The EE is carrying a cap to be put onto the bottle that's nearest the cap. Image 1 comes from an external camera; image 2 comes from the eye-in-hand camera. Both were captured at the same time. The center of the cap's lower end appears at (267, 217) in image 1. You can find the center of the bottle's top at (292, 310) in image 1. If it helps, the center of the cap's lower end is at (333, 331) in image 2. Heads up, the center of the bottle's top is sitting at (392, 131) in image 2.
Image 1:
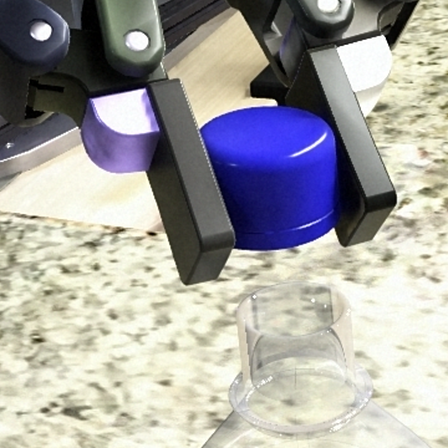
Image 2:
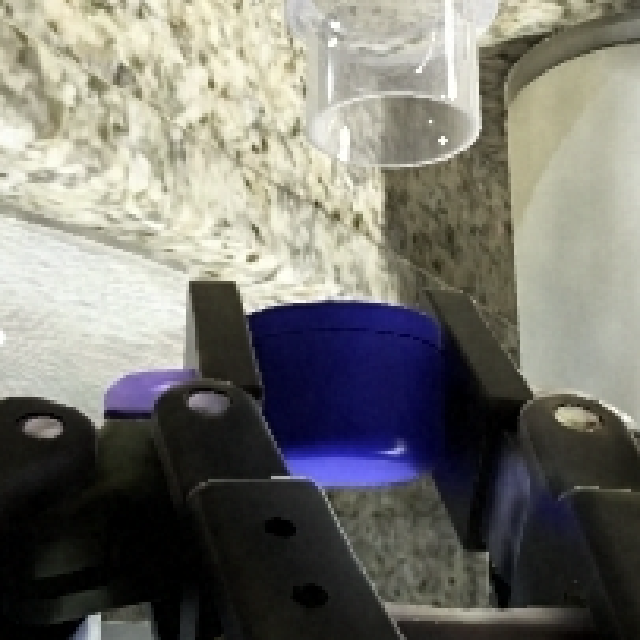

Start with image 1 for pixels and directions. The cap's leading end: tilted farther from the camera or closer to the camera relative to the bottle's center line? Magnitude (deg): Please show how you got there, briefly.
Leading end at (267, 217)
10 mm back along its center line: (264, 173)
If it were straight, that would be at (262, 173)
The difference has a component of 0.1 px farther from the camera
At about 2.13 px/mm, that's 0.1 / 2.13 = 0.0 mm
Its tail end leans asin(0.0 / 10) = 0° that way
Final answer: 0 degrees
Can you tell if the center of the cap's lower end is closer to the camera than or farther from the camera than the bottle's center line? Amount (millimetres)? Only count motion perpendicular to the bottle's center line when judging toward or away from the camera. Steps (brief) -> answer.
Image 1: leading end at (267, 217), bottle at (292, 310)
Image 2: leading end at (333, 331), bottle at (392, 131)
Let g be the gap along the axis, d the offset away from image 1's camera, and s the offset to the right in image 1
s ≈ -3.6 mm
In image 1 it looks 19.4 mm out along the axis: 0.86 g + 0.51 d = 19.4
In image 2 it looks 28.4 mm out along the axis: 0.89 g - 0.38 d + 0.26 s = 28.4
Solving: g = 28.6 mm, d = -10.2 mm
Final answer: Closer, 10.2 mm
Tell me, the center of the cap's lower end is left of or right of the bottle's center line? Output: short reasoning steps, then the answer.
Leading end at (267, 217), bottle at (292, 310)
Gap along the axis ≈ 28.6 mm
Pushed straight on, it lands at (278, 335)
Its miss has a component of 16.6 px left
Scale that way ≈ 4.63 px/mm
Offset = 16.6 / 4.63 = 3.6 mm
Final answer: Left
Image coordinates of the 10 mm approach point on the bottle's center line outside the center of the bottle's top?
(289, 270)
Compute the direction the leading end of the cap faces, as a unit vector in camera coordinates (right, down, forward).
[0.09, 0.89, 0.45]
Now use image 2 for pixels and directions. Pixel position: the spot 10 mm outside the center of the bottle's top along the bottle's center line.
(393, 193)
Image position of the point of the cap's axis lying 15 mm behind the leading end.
(336, 436)
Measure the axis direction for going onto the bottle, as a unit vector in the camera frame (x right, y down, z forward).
[0.06, -0.92, 0.39]
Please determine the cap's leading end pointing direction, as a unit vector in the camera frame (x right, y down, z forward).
[0.03, -0.92, 0.38]
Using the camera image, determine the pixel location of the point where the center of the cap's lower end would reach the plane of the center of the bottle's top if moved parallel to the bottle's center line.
(334, 152)
